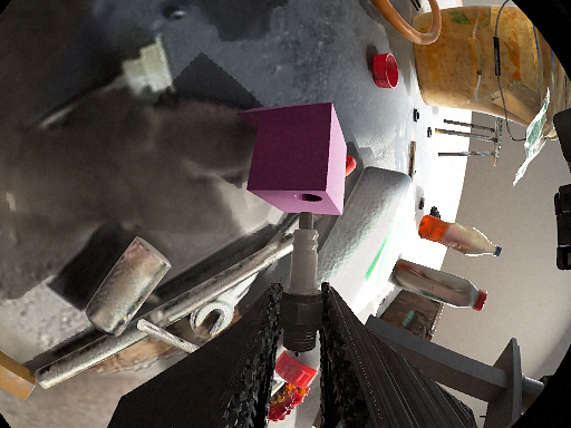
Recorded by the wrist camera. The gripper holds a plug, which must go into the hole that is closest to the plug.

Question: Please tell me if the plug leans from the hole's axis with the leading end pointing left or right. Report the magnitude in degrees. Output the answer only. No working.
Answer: 4° left
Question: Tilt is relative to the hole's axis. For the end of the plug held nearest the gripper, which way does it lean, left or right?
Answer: right
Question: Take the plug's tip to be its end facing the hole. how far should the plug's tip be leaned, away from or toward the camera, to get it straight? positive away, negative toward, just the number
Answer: +5°
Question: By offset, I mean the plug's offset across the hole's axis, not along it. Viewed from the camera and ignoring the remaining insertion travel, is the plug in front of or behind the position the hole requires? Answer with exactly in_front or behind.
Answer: in_front
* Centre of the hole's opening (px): [308, 197]
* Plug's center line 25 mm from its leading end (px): [303, 274]
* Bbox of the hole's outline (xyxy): [294, 193, 322, 201]
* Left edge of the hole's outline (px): [294, 196]
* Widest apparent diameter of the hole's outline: 28 px
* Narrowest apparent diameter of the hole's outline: 7 px
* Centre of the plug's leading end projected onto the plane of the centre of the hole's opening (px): [308, 194]
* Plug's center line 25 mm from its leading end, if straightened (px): [298, 274]
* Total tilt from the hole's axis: 7°
